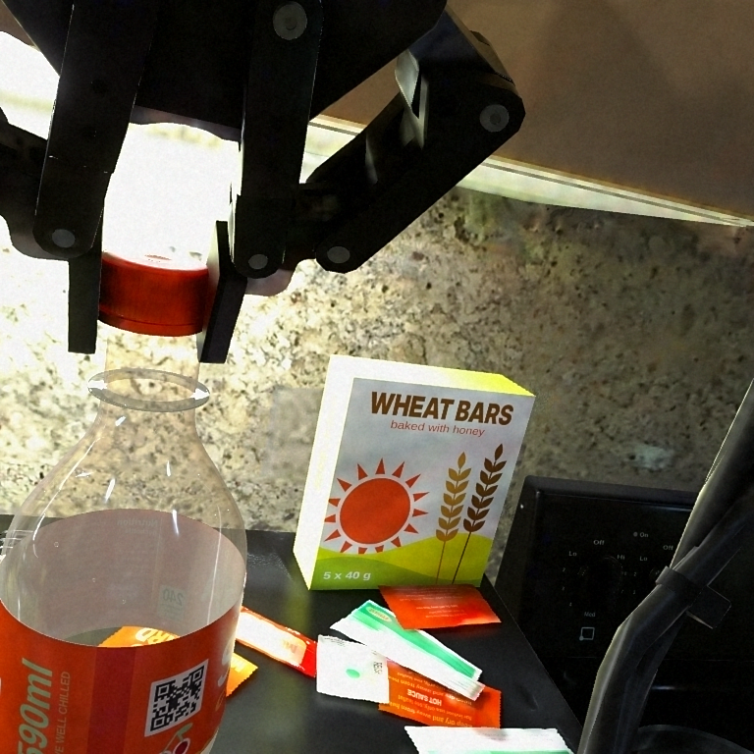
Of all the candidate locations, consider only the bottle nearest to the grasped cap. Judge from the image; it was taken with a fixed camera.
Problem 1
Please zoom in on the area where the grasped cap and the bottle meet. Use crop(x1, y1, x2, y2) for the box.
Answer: crop(10, 220, 250, 460)
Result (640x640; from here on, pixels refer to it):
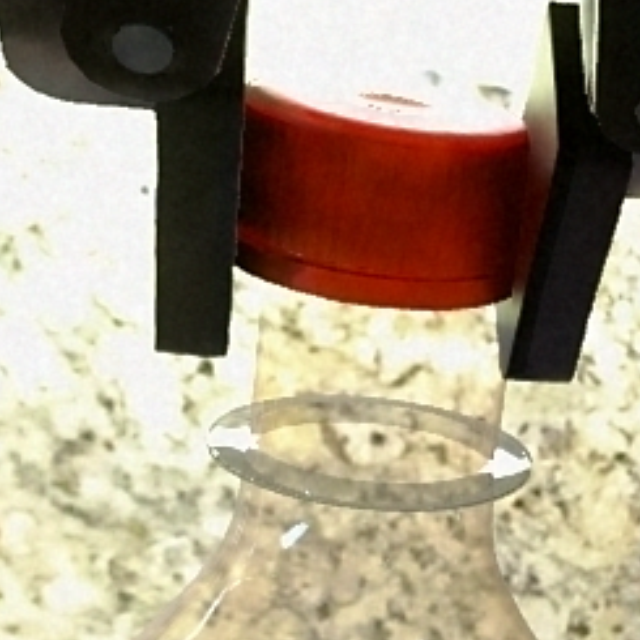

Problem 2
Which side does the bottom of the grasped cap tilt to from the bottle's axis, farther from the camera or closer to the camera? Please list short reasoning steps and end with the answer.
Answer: Bottom at (374,263)
10 mm back along its center line: (385,170)
If it were straight, that would be at (384,169)
The difference has a component of 1.0 px closer to the camera
At about 1.81 px/mm, that's 1.0 / 1.81 = 0.6 mm
Its back end leans asin(0.6 / 10) = 3° that way, so its bottom points farther from the camera
Answer: farther

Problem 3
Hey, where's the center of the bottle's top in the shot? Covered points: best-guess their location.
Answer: (375,440)

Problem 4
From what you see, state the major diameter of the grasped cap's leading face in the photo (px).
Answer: 302

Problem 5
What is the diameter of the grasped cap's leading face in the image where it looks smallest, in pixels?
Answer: 82

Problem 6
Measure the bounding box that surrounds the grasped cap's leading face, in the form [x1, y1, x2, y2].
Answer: [220, 221, 519, 310]

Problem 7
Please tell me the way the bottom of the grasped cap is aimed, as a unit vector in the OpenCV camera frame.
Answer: [-0.22, 0.92, 0.31]

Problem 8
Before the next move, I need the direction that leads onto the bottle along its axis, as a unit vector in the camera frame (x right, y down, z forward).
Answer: [-0.20, 0.94, 0.27]

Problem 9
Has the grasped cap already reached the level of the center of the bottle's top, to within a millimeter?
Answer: no

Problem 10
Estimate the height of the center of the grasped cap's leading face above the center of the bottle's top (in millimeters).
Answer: 19.3

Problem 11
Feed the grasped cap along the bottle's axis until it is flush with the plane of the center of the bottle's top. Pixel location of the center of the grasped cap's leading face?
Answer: (356,438)

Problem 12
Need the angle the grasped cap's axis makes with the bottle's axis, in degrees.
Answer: 3
